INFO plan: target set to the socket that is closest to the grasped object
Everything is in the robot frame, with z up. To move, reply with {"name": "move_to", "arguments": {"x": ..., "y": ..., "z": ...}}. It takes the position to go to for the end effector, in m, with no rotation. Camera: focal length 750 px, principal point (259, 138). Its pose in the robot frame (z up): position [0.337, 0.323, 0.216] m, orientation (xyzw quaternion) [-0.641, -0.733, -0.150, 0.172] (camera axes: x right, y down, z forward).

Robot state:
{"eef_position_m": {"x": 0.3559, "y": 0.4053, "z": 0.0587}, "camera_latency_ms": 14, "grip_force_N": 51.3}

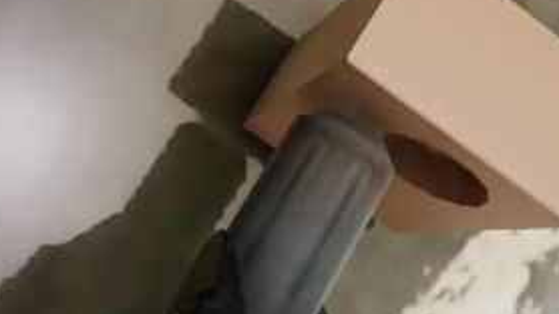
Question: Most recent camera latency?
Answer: 14 ms
